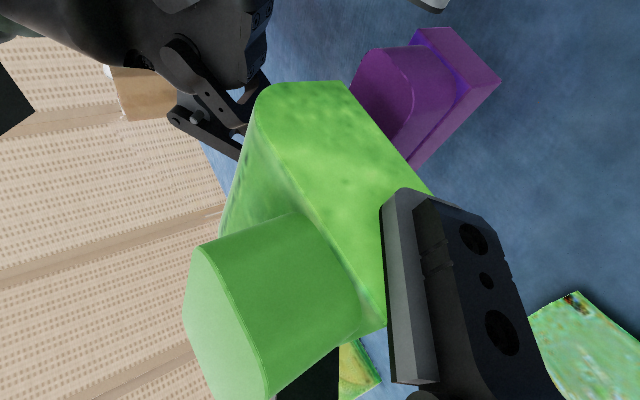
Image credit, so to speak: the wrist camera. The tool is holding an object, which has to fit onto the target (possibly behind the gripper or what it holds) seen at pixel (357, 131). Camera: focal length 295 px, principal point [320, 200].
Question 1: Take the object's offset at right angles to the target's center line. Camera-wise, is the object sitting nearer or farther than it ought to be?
nearer
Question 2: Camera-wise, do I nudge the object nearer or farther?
farther
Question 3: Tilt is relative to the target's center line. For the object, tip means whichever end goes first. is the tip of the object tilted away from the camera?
yes
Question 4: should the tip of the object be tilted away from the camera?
no
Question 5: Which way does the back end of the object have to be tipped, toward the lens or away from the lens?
Away from the lens
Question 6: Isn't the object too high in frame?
No
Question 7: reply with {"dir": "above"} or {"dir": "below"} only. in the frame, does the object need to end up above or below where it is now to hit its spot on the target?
{"dir": "above"}
